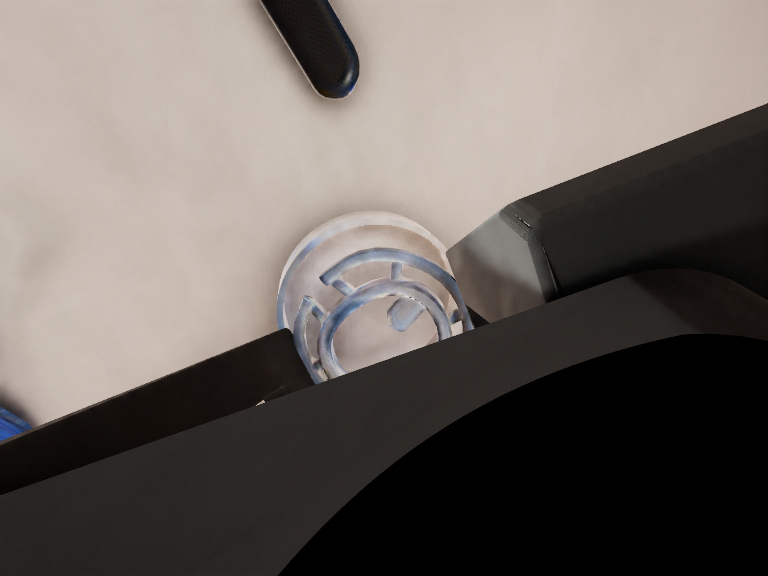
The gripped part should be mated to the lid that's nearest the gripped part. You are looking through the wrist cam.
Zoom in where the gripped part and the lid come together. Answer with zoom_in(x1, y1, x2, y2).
zoom_in(160, 160, 550, 550)
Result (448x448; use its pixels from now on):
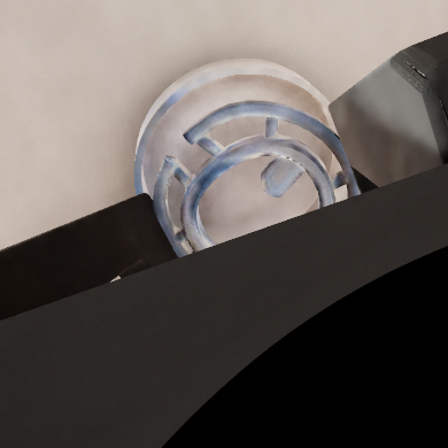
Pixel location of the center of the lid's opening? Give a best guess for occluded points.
[245, 173]
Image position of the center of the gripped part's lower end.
[254, 201]
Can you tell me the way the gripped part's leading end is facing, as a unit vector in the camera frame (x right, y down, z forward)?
[-0.01, -0.39, 0.92]
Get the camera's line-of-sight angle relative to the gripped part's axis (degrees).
28
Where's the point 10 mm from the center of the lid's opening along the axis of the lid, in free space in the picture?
[254, 194]
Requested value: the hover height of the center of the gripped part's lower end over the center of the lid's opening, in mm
17.3
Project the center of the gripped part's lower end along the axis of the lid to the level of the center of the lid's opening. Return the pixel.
[239, 164]
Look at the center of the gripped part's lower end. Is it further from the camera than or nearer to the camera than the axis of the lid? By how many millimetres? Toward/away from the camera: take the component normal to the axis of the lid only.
2.7 mm nearer
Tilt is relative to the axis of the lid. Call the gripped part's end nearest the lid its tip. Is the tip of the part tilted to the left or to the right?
The tip is tilted to the right.
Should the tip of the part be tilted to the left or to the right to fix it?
The tip should be tilted to the left.
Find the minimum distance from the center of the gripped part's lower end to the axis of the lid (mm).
2.8
